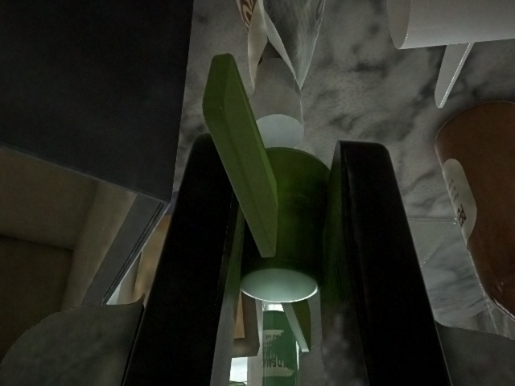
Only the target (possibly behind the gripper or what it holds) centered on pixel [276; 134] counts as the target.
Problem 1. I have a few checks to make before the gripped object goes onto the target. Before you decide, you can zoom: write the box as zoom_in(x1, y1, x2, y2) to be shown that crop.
zoom_in(90, 30, 380, 320)
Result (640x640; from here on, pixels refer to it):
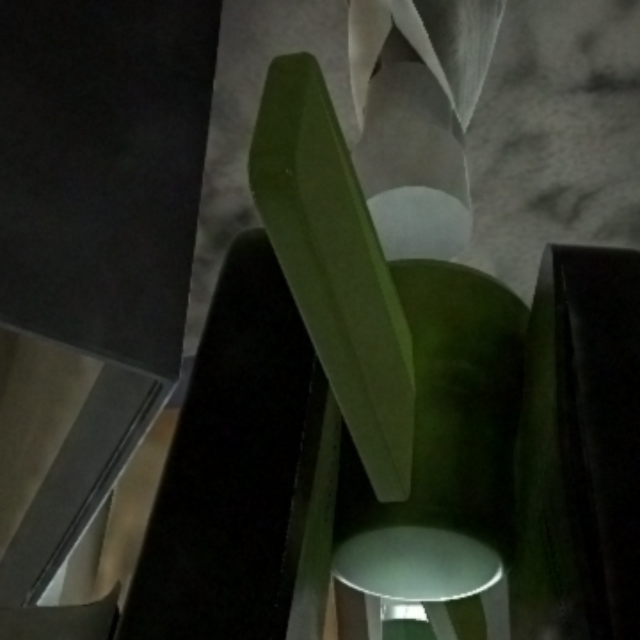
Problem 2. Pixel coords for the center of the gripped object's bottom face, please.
(421, 321)
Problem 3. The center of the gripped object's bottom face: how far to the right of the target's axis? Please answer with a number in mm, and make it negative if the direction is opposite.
+0.4
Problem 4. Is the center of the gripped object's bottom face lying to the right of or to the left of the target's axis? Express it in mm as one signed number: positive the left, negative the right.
-0.4
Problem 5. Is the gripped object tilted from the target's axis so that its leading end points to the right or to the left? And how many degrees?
Right, 4.0 degrees
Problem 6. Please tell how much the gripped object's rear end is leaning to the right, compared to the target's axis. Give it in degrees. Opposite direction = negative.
-4.0
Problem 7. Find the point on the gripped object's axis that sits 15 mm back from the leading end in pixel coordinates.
(413, 491)
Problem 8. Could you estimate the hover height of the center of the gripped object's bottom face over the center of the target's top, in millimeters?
7.4 mm
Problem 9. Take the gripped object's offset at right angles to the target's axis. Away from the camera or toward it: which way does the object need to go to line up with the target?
toward
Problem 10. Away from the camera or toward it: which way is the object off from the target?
away
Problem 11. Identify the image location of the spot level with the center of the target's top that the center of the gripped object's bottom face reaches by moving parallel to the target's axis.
(417, 248)
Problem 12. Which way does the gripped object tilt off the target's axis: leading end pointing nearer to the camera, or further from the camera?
Further
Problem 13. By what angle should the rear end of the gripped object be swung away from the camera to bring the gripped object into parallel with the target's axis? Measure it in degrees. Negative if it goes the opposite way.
+2.4
